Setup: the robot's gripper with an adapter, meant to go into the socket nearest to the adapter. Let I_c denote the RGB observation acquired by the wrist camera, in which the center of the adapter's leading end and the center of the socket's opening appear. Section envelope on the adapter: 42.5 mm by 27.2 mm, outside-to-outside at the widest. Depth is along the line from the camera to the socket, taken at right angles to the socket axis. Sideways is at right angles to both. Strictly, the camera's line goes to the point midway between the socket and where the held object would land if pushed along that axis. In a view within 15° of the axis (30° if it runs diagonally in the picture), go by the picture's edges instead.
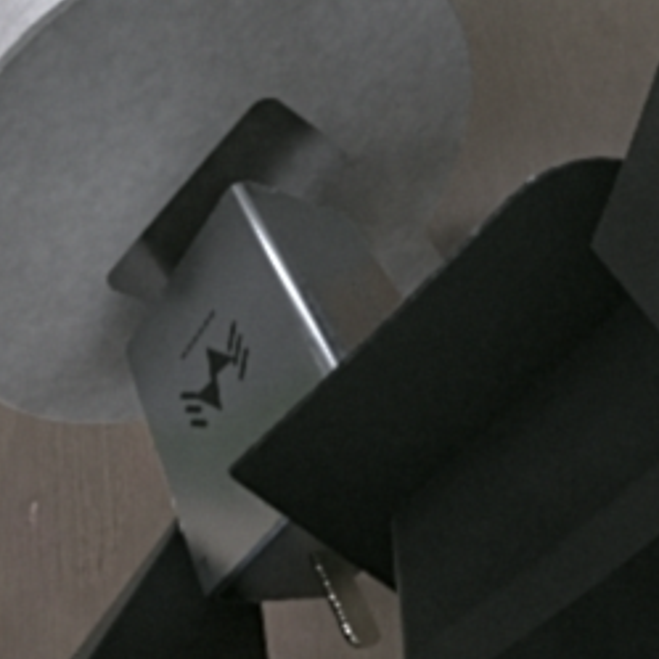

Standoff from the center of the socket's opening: 8.3 mm
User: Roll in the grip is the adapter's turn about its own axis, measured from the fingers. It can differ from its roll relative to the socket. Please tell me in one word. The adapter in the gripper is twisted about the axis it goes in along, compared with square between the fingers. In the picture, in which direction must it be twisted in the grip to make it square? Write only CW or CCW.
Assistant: CW
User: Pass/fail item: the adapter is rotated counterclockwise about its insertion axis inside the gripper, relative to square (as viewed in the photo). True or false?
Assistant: True
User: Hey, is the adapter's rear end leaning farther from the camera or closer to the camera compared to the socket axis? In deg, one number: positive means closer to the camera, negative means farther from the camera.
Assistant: 9
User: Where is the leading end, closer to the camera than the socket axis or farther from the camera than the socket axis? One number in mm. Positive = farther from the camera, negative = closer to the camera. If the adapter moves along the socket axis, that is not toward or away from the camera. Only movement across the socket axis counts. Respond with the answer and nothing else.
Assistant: 6.6
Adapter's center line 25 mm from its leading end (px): x=283, y=389
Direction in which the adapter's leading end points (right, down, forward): [-0.34, -0.63, 0.70]
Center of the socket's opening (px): x=230, y=217
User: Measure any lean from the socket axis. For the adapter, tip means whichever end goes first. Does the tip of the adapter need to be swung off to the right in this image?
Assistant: No.
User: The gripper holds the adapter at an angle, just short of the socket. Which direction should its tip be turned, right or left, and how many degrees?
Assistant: Left, 7 degrees
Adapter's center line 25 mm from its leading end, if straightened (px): x=308, y=388
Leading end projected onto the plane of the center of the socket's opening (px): x=214, y=257
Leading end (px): x=235, y=287
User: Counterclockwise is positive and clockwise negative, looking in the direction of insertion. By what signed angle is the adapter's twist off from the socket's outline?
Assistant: +13°
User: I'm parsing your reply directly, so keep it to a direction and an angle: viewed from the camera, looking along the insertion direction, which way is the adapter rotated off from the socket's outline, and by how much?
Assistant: counterclockwise 13°
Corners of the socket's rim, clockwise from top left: x=265, y=89, x=353, y=156, x=202, y=321, x=98, y=284
